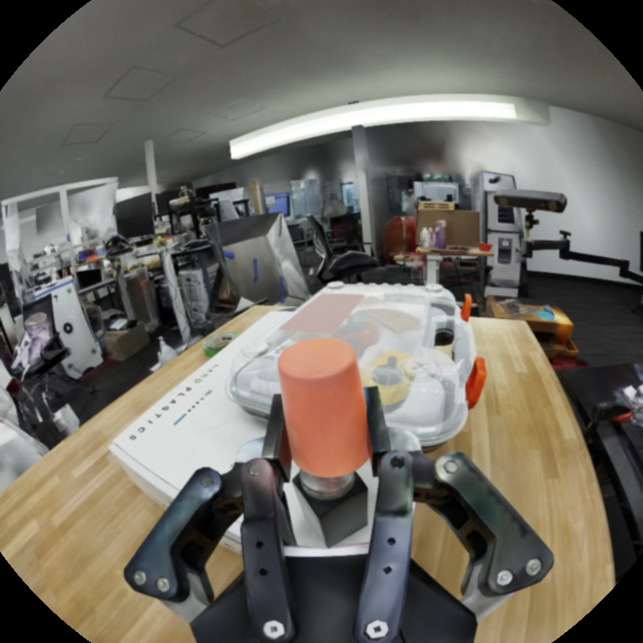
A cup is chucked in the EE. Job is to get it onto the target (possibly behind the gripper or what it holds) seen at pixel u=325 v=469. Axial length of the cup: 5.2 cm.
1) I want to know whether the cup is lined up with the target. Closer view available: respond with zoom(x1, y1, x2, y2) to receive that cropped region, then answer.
zoom(240, 320, 440, 520)
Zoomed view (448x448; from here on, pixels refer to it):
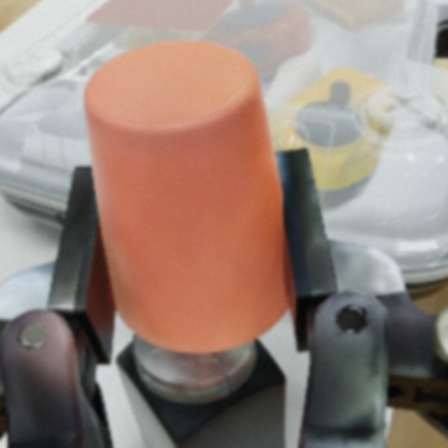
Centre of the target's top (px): (191, 335)
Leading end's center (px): (203, 280)
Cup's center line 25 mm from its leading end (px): (188, 197)
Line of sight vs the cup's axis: 41°
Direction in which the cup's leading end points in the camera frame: [0.13, 0.91, 0.39]
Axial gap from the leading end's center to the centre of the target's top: 23.9 mm
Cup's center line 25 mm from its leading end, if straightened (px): (191, 197)
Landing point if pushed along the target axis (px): (211, 341)
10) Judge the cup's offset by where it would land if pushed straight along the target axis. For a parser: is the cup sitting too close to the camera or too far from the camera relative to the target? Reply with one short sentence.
It is too close to the camera.
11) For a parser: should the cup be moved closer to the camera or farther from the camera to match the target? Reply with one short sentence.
It should be moved farther from the camera.
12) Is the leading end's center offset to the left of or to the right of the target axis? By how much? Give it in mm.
4.7 mm right
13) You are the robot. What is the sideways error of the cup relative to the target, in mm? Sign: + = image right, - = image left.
+4.7 mm
